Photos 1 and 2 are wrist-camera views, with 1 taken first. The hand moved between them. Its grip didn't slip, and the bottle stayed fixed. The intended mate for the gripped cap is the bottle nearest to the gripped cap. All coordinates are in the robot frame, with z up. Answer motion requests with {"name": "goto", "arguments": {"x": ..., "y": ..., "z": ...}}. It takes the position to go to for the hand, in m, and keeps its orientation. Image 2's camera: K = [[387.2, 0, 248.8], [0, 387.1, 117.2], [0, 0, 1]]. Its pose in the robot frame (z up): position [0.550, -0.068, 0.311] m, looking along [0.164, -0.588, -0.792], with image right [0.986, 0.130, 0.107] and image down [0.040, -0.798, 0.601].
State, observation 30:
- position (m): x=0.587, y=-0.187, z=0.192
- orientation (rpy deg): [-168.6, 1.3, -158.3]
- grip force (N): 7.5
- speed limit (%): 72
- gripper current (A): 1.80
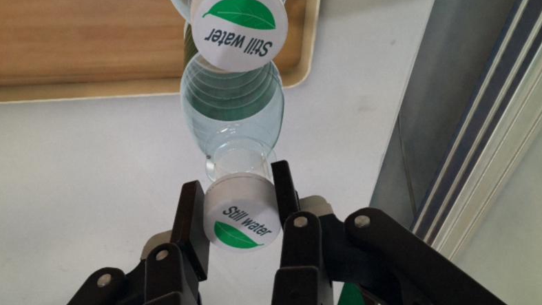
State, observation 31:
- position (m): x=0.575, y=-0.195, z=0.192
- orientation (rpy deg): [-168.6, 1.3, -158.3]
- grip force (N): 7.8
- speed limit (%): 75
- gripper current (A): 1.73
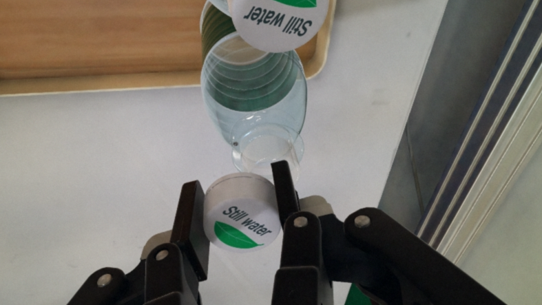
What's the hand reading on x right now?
0.575
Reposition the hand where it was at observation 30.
{"name": "goto", "arguments": {"x": 0.587, "y": -0.187, "z": 0.192}}
